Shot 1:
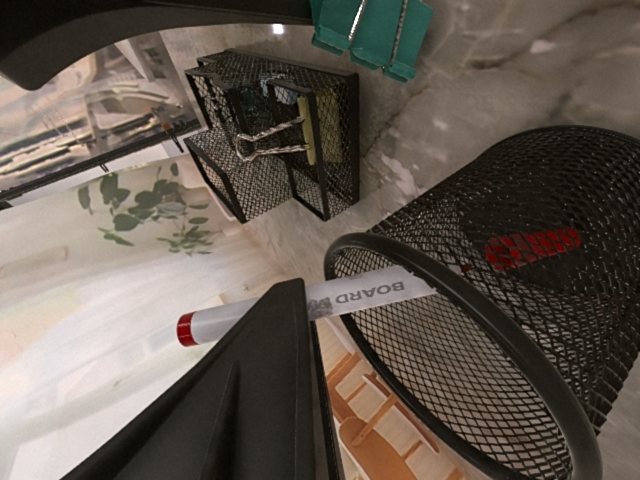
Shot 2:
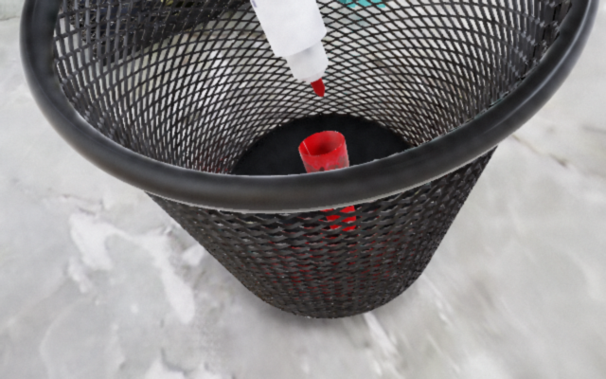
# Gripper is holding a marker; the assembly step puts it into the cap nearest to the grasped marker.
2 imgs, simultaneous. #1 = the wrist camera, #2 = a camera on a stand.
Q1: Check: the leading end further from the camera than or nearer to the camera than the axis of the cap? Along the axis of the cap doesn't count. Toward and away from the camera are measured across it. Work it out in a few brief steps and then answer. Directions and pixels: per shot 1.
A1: Shot 1: leading end at (472, 266), cap at (497, 253)
Shot 2: leading end at (322, 96), cap at (321, 143)
Let g be the gap along the axis, d the offset away from shot 1's camera, and s the offset downward in shot 1
s ≈ 2.8 mm
In shot 1 it looks 9.4 mm out along the axis: 0.78 g + 0.63 d - 0.01 s = 9.4
In shot 2 it looks 3.5 mm across the axis (right is positive): -0.97 d - 0.26 s = 3.5
Solving: g = 15.6 mm, d = -4.4 mm
So: Nearer
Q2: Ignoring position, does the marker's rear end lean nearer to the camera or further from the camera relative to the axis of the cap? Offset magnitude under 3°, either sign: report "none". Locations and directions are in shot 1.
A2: Further
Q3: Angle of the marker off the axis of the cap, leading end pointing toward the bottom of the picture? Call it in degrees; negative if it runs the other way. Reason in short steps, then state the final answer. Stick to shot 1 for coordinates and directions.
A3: Leading end at (472, 266)
50 mm back along its center line: (347, 294)
If it were straight, that would be at (348, 293)
The difference has a component of 1.2 px toward the bottom of the picture
At about 2.67 px/mm, that's 1.2 / 2.67 = 0.4 mm
Its rear end leans asin(0.4 / 50) = 0° that way
So: 0
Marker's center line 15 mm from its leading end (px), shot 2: (300, 43)
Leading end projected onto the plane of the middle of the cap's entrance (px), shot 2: (334, 146)
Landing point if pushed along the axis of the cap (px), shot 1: (508, 258)
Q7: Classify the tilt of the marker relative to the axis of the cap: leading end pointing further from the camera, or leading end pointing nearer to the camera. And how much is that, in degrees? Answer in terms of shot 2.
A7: 1° nearer
